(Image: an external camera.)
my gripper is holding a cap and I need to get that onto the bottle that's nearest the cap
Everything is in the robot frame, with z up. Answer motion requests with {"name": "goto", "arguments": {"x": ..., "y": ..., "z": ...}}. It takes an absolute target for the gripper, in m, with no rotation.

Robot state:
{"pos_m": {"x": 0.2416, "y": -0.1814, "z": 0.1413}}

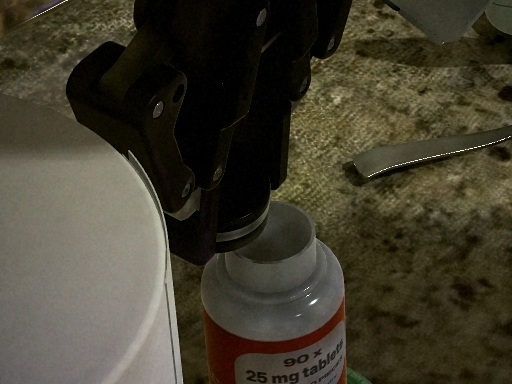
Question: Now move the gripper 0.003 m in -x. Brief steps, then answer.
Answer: Now at {"x": 0.2416, "y": -0.1814, "z": 0.1413}
Move by {"x": -0.0030, "y": 0.0000, "z": 0.0000}
x: 0.2416 - 0.0030 = 0.2386
y: -0.1814 + 0.0000 = -0.1814
z: 0.1413 + 0.0000 = 0.1413
=> {"name": "goto", "arguments": {"x": 0.2386, "y": -0.1814, "z": 0.1413}}

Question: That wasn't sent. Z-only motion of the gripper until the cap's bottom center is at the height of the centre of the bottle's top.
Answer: {"name": "goto", "arguments": {"x": 0.2416, "y": -0.1814, "z": 0.1302}}
